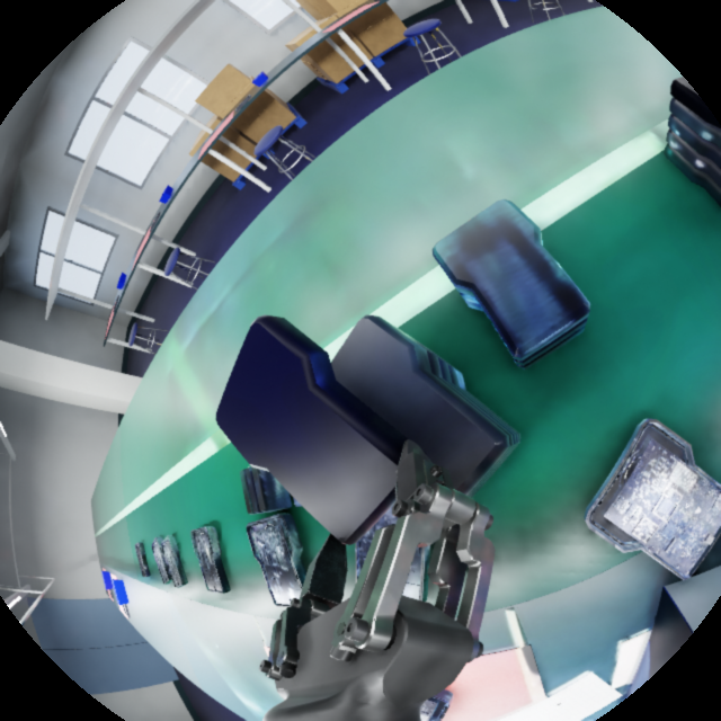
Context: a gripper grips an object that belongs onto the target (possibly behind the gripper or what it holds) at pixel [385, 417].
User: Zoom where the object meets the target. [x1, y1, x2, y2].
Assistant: [190, 170, 620, 600]
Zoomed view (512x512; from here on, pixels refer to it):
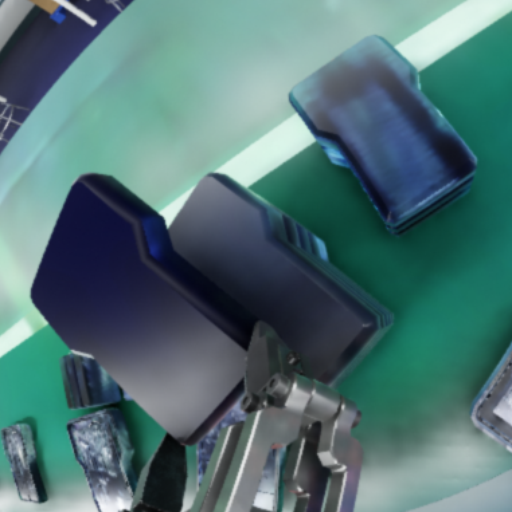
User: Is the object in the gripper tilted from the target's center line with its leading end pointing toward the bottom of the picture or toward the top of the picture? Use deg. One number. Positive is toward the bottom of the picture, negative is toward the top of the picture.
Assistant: -14
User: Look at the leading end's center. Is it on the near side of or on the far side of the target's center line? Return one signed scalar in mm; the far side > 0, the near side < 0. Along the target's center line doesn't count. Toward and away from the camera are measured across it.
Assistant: 41.0
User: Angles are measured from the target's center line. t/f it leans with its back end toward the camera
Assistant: true
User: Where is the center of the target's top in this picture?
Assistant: x=233, y=293
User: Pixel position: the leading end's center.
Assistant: x=145, y=308
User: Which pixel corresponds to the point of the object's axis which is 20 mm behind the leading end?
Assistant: x=122, y=316
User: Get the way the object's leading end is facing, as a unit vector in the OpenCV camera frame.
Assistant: [0.45, -0.02, 0.89]
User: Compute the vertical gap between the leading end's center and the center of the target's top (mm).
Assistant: 26.1 mm
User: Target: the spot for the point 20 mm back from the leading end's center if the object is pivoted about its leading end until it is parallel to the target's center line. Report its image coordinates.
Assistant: x=119, y=306
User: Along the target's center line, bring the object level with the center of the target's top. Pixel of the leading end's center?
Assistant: x=174, y=310
